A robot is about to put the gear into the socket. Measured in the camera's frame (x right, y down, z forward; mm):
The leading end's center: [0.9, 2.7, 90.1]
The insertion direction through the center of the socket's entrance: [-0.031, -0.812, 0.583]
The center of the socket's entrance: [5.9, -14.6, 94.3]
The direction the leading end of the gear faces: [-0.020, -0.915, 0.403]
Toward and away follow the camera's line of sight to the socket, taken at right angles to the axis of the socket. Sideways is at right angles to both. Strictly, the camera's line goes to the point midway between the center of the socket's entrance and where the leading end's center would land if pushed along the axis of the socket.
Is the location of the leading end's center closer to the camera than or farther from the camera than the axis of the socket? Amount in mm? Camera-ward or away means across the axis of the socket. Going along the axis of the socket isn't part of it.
farther, 6.3 mm

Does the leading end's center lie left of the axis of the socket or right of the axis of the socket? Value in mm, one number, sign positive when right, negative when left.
-5.9

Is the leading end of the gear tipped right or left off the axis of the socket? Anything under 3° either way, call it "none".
none

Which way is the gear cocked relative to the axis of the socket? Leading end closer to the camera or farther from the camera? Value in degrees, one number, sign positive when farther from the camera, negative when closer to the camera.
-12
